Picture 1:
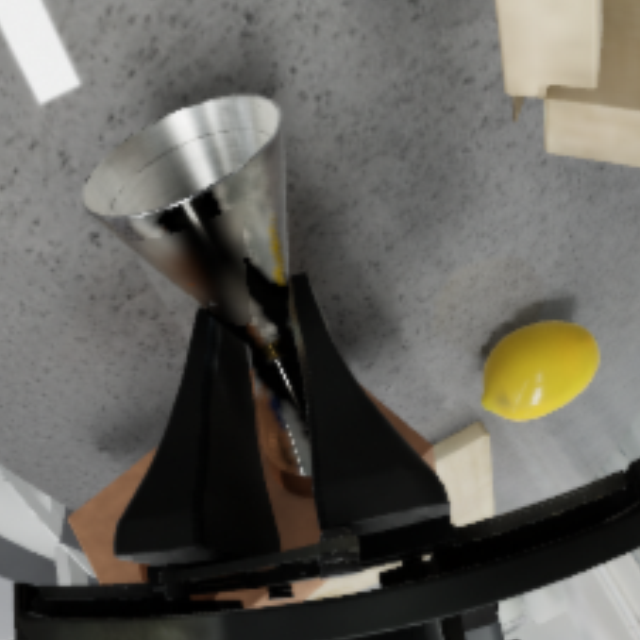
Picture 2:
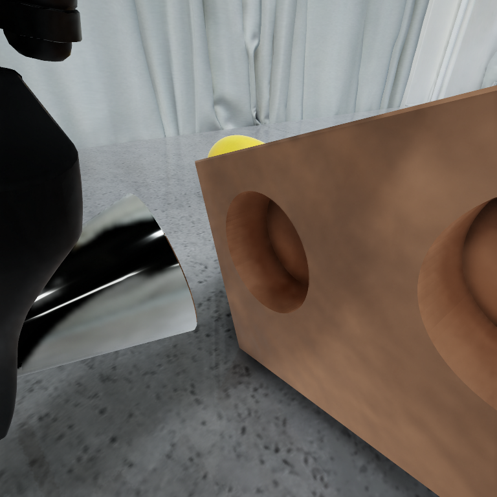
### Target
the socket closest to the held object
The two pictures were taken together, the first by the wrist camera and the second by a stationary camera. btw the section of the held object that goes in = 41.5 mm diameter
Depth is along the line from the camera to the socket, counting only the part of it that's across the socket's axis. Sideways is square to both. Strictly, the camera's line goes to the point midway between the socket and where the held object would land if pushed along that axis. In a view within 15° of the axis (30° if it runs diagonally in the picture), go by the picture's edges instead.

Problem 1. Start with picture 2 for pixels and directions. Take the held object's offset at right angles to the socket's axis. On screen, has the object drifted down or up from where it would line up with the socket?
Up
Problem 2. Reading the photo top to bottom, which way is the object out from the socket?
Toward the top
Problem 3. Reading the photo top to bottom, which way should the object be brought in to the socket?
Toward the bottom
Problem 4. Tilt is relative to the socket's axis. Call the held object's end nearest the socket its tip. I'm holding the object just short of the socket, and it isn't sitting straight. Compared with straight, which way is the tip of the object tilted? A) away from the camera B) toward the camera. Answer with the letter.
B
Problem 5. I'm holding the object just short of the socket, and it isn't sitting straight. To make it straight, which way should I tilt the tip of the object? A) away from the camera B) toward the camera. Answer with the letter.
A
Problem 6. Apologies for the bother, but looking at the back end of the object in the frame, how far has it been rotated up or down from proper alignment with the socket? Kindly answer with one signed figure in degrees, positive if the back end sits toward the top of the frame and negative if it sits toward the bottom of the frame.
-4°
